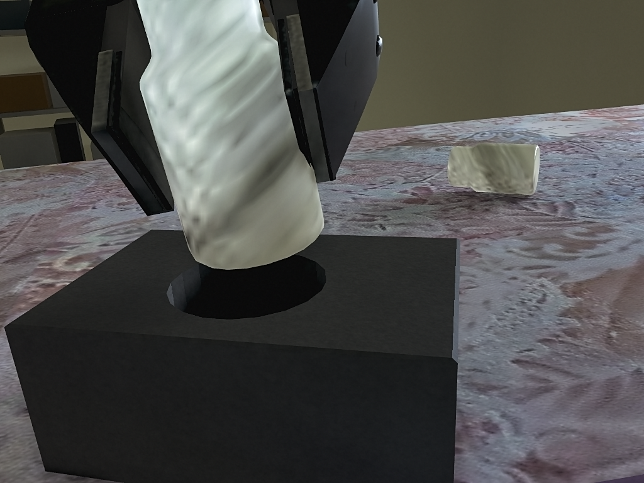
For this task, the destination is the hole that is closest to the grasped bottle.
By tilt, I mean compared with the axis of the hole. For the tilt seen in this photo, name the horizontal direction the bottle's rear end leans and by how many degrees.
Left, 8°
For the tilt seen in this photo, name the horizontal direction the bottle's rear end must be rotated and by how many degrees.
Right, 8°
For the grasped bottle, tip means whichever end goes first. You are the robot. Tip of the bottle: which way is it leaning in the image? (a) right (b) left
a
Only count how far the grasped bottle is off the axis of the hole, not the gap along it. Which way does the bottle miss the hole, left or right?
right
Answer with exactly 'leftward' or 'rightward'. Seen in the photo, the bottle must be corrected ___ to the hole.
leftward
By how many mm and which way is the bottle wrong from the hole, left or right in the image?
3.5 mm right
